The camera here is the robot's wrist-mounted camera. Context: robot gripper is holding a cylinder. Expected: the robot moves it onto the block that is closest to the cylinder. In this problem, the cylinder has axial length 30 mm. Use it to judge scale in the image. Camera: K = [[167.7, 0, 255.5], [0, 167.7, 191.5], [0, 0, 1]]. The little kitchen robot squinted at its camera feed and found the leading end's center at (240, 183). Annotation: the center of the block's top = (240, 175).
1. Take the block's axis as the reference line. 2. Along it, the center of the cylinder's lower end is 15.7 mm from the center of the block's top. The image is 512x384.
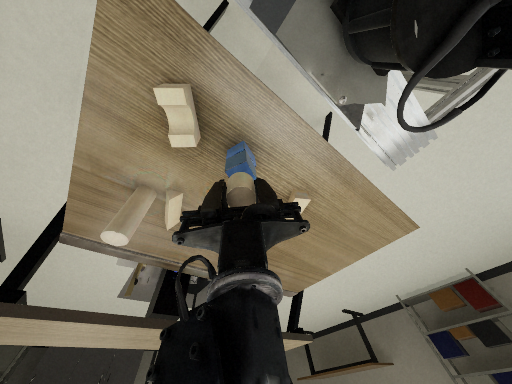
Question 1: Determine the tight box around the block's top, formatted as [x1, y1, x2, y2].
[223, 160, 257, 189]

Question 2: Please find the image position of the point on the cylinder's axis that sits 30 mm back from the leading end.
(241, 199)

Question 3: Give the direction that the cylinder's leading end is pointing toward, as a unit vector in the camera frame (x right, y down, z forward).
[-0.09, -0.55, 0.83]

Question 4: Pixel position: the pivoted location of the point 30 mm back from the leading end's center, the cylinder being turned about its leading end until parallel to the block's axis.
(241, 201)

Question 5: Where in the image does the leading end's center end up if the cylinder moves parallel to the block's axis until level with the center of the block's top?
(240, 176)

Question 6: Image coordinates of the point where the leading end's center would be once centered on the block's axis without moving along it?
(241, 183)

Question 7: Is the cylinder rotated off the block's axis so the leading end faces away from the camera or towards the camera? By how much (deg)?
Away, 5°

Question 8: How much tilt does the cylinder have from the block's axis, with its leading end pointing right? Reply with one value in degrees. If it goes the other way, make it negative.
0
